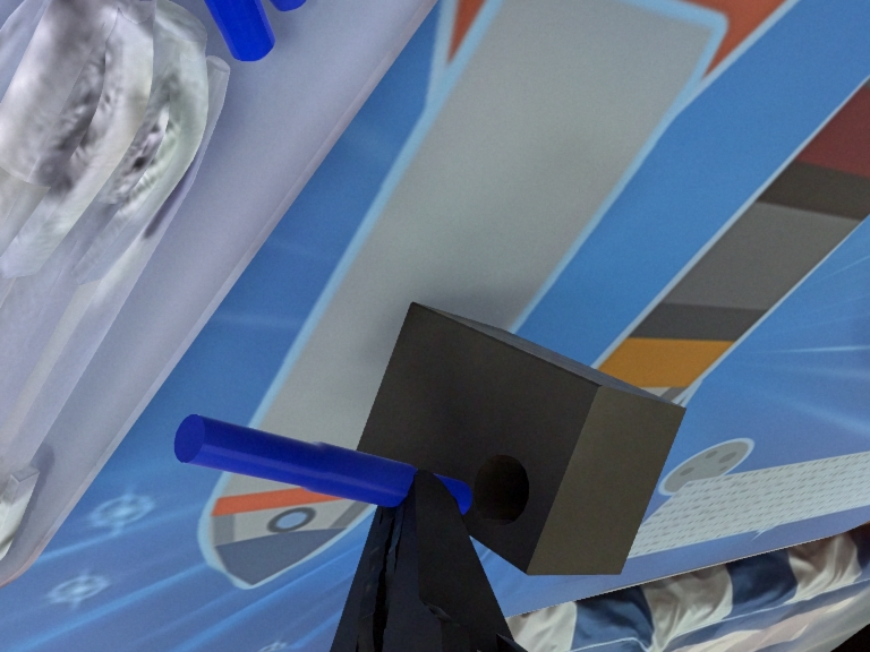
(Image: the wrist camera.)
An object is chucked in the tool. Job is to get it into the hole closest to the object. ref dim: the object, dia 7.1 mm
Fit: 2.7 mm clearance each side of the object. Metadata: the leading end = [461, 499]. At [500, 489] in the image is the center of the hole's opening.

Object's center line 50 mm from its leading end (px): [228, 446]
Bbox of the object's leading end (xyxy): [448, 482, 475, 517]
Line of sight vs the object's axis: 38 degrees
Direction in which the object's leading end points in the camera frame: [0.63, 0.28, 0.73]
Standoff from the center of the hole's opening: 10.3 mm
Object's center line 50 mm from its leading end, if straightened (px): [211, 478]
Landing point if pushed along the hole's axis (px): [499, 502]
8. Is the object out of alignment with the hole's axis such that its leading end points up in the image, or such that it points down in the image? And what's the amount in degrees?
Down, 5 degrees
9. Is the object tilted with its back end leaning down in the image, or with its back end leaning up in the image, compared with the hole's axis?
Up
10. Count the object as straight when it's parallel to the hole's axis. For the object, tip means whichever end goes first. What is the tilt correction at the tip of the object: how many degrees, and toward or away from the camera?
3° toward the camera
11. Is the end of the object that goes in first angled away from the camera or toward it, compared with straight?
away
